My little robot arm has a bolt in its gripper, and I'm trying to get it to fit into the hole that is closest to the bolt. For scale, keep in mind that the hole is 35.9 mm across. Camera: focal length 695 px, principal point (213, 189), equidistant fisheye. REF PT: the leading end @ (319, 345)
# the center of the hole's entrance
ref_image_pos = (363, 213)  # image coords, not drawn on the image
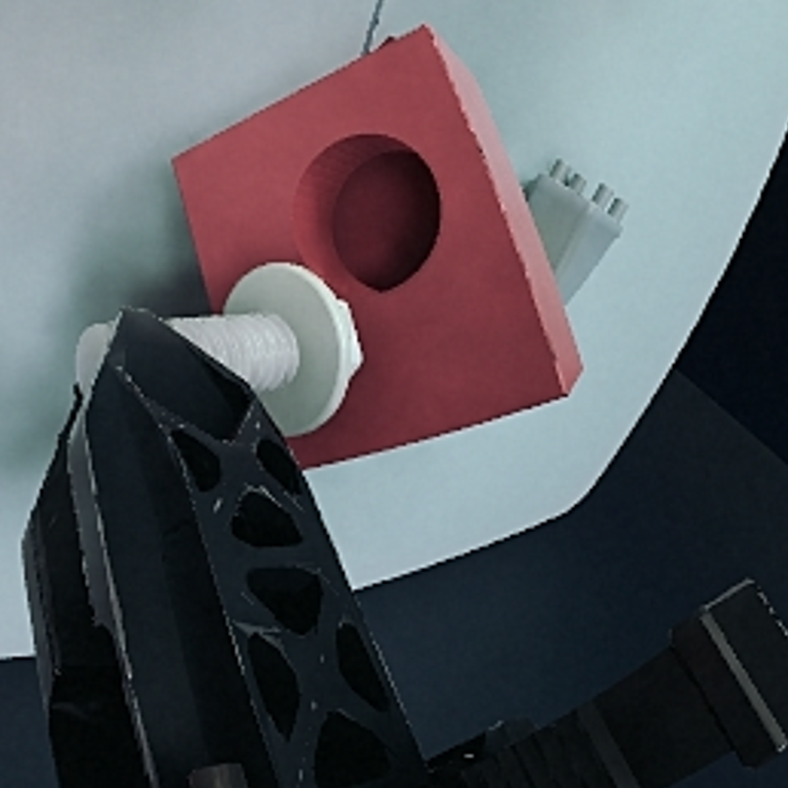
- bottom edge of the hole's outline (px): (360, 295)
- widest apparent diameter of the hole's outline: 162 px
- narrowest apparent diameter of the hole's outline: 148 px
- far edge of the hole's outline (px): (291, 214)
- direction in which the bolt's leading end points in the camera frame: [0.75, 0.07, 0.65]
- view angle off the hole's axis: 23°
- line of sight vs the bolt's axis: 41°
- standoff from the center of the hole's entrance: 11.1 mm
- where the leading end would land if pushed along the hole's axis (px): (340, 341)
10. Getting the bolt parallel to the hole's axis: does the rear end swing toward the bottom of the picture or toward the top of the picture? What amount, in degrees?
2° up
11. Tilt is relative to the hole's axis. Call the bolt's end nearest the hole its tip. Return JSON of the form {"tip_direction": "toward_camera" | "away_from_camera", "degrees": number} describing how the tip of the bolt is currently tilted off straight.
{"tip_direction": "toward_camera", "degrees": 15}
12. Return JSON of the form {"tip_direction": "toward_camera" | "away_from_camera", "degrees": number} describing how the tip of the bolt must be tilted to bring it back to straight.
{"tip_direction": "away_from_camera", "degrees": 15}
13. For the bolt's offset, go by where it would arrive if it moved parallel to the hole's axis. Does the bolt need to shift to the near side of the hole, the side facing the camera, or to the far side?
near
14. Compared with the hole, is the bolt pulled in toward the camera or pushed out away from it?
Pushed out
